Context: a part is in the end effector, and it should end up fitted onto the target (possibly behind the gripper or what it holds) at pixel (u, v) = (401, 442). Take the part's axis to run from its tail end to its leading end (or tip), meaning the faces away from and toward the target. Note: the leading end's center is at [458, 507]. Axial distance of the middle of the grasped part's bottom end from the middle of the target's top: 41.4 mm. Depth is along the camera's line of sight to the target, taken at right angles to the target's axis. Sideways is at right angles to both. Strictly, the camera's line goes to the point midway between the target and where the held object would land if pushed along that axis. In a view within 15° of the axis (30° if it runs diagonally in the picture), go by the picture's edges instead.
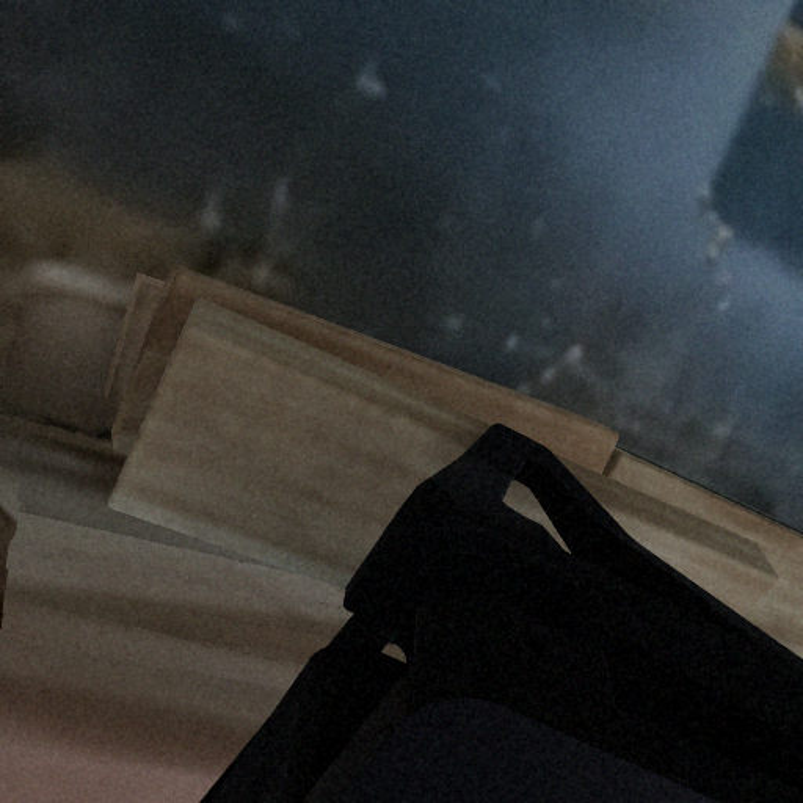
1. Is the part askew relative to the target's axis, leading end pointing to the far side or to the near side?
far side
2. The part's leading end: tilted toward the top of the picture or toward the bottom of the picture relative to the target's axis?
up
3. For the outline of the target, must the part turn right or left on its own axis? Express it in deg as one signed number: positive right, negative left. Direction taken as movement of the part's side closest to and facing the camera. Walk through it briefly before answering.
Across its leading end, its midline runs from [157, 387] to [697, 602]
Matched to the target, that would run from [155, 392] to [700, 599]
So it's rolled about 1° right
Final answer: -1
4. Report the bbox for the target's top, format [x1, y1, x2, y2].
[110, 269, 623, 565]
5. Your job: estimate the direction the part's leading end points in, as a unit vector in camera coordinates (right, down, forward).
[-0.05, -0.52, 0.85]
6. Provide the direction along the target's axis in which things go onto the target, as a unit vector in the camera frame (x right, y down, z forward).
[-0.37, -0.30, 0.88]
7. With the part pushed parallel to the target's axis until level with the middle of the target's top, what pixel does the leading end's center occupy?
[394, 445]
